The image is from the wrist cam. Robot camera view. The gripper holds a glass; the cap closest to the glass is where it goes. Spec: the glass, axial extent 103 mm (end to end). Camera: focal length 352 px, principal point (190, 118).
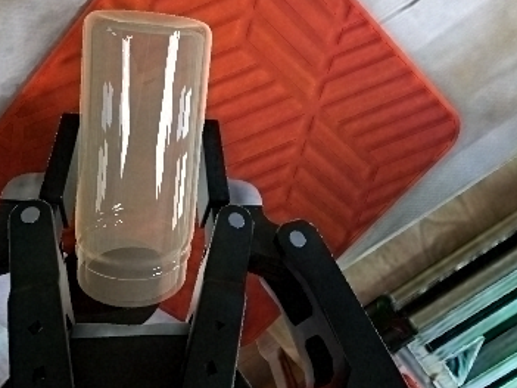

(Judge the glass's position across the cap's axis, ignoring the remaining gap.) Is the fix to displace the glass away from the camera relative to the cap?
Yes
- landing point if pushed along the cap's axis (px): (133, 285)
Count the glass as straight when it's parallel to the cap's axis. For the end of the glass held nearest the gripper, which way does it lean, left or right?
right
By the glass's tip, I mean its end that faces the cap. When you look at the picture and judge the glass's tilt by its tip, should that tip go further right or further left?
The tip should go further right.
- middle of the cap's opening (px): (108, 271)
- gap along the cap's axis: 7.4 mm
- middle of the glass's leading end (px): (132, 271)
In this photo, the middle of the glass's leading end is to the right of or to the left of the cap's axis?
right
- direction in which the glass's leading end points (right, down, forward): [-0.09, 0.98, 0.15]
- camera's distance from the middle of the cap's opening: 17.7 cm
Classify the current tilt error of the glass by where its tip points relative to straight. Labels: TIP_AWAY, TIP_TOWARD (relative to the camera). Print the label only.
TIP_TOWARD
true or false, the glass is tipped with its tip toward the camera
true
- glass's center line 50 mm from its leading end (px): (140, 155)
